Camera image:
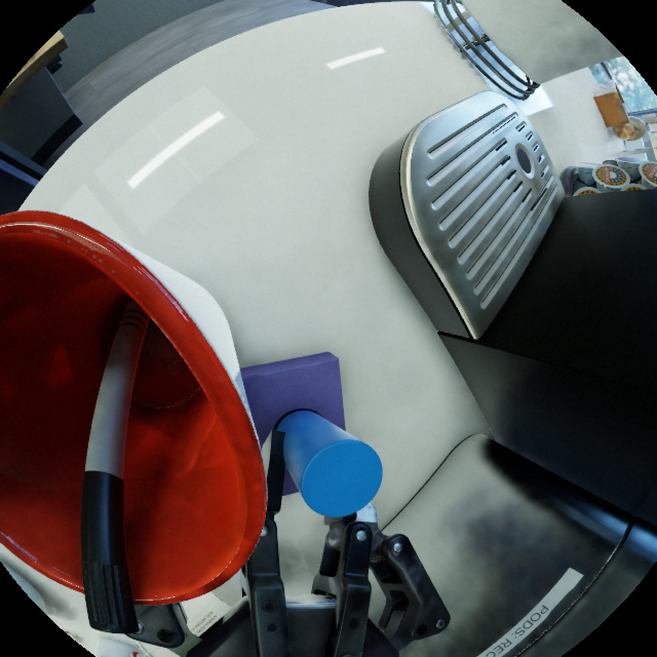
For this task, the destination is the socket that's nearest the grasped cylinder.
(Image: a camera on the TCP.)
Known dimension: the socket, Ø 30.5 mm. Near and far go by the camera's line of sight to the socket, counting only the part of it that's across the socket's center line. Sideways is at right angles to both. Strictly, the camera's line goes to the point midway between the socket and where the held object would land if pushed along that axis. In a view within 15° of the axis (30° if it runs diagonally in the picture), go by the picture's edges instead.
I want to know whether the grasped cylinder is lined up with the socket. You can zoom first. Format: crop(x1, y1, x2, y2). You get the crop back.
crop(230, 410, 430, 610)
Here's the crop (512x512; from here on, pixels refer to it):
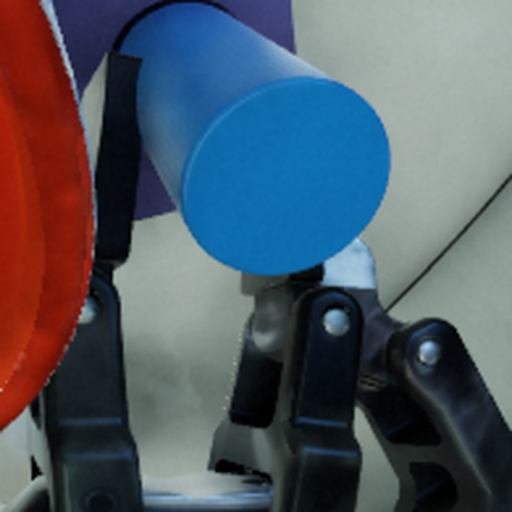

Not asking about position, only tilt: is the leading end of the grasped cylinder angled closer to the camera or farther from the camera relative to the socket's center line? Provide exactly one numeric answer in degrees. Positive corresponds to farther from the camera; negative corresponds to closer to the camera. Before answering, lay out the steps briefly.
If it were straight, the grasped cylinder would be seen about 34° from end-on
It's seen about 20° from end-on
Its rear end leans 34 - 20 = 14° closer to the camera, so its leading end points farther from the camera
Answer: 14

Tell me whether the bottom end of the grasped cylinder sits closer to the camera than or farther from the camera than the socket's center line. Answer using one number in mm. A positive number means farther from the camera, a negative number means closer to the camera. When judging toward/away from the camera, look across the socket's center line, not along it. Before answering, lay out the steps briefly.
Leading end at [185, 70], socket at [180, 61]
Gap along the axis ≈ 4.7 mm
Pushed straight in, it lands at [180, 60]
Its miss has a component of 1.1 px closer to the camera
Scale that way ≈ 3.93 px/mm
Offset = 1.1 / 3.93 = 0.3 mm
Answer: -0.3

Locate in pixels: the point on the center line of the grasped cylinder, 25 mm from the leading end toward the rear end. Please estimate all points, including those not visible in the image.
[218, 107]

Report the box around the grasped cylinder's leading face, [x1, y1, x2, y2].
[114, 1, 253, 136]

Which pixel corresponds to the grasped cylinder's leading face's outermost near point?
[152, 10]

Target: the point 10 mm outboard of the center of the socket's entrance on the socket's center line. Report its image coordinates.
[192, 84]
